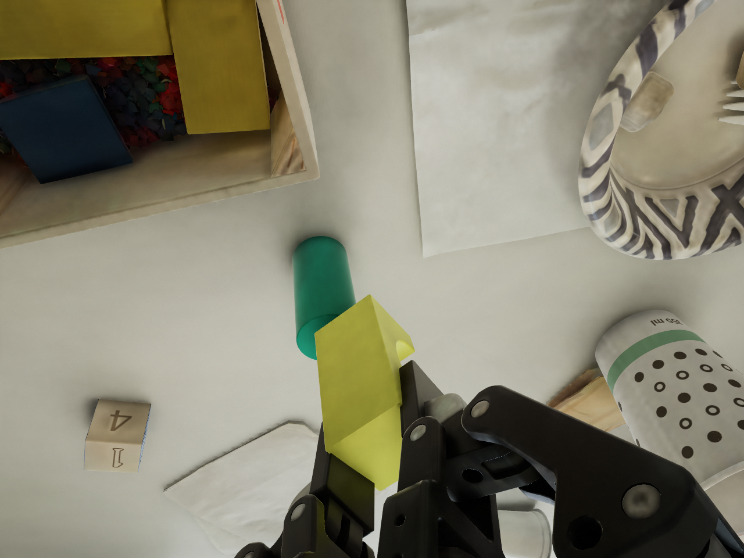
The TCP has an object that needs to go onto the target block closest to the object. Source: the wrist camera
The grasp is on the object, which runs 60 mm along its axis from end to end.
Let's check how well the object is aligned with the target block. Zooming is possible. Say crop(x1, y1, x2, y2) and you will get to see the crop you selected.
crop(230, 250, 510, 530)
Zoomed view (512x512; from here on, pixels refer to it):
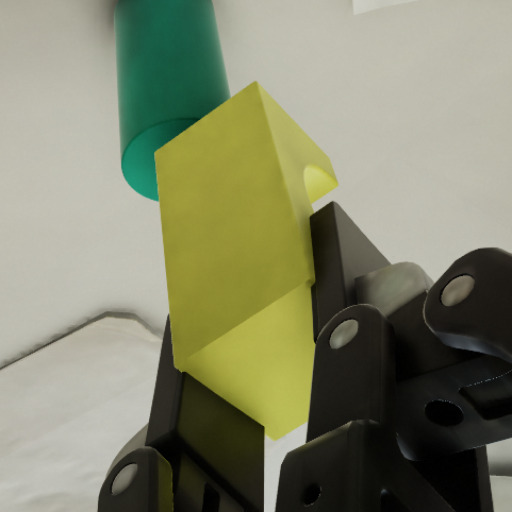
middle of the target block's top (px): (182, 163)
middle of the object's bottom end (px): (243, 155)
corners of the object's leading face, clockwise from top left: (153, 152), (256, 79), (330, 157), (231, 224)
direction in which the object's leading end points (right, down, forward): [-0.15, -0.51, 0.85]
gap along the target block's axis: 8.0 mm
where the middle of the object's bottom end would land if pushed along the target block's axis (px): (238, 131)
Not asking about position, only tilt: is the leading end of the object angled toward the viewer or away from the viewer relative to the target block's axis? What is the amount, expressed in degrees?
7° away
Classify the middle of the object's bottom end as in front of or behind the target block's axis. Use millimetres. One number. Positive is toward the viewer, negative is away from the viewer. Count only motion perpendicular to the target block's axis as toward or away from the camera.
7.4
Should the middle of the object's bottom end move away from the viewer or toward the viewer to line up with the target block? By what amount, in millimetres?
7.4 mm away
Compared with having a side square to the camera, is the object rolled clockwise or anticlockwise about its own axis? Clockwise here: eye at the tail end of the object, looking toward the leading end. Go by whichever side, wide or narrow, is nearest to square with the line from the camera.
anticlockwise
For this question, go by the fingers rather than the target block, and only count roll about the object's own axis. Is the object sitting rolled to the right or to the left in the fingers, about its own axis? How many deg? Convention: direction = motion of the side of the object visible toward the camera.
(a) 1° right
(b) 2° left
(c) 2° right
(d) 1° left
c
